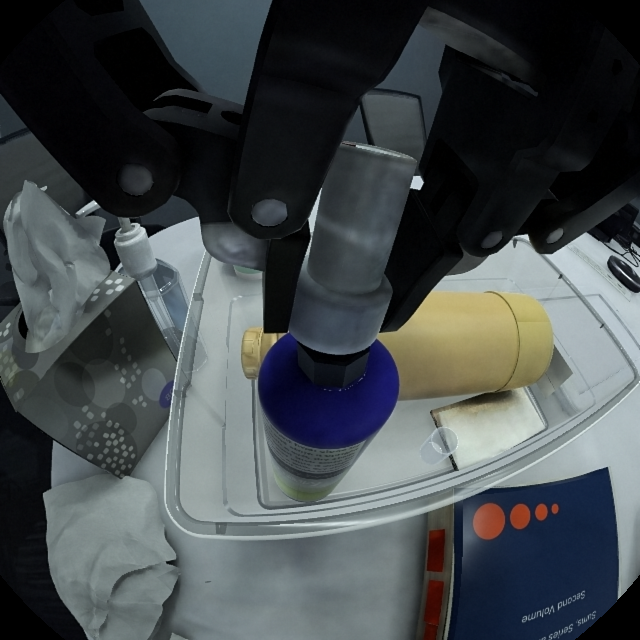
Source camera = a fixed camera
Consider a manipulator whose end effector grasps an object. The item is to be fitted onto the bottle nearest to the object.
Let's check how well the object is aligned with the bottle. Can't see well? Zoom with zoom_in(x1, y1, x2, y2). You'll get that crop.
zoom_in(140, 50, 510, 420)
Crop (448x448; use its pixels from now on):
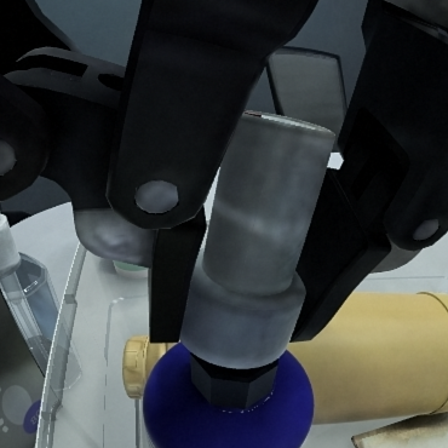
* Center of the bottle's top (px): [235, 345]
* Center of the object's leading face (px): [232, 326]
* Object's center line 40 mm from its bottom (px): [268, 158]
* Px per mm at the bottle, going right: 4.1
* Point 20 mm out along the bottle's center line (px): [242, 281]
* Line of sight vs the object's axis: 50.3°
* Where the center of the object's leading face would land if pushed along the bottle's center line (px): [231, 339]
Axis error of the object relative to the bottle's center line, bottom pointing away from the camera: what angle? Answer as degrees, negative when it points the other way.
-6.0
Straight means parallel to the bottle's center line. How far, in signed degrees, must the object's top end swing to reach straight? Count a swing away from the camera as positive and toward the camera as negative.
-6.0°
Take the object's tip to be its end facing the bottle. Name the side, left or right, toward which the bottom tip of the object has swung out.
left
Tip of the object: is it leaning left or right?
Left.
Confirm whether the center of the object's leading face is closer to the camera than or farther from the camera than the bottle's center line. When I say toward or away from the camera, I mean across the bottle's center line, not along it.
Farther
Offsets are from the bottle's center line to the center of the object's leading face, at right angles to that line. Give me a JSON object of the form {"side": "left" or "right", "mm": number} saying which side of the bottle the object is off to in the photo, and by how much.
{"side": "left", "mm": 1}
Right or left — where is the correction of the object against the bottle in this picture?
Right
